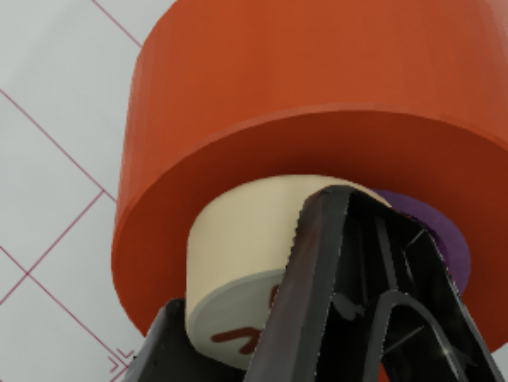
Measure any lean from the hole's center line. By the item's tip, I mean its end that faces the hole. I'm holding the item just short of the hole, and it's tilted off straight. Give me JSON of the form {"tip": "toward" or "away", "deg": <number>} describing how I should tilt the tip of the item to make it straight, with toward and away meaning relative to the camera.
{"tip": "away", "deg": 6}
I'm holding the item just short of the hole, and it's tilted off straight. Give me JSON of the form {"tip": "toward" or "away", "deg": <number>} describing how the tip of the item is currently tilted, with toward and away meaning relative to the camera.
{"tip": "toward", "deg": 6}
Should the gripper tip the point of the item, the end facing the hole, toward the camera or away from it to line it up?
Away from it
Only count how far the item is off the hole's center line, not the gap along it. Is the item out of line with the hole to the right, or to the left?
left
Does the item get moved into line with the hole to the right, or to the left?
right
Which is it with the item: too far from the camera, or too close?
Too close to the camera, 12 mm.
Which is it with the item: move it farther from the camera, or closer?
Move it farther from the camera, 12 mm.
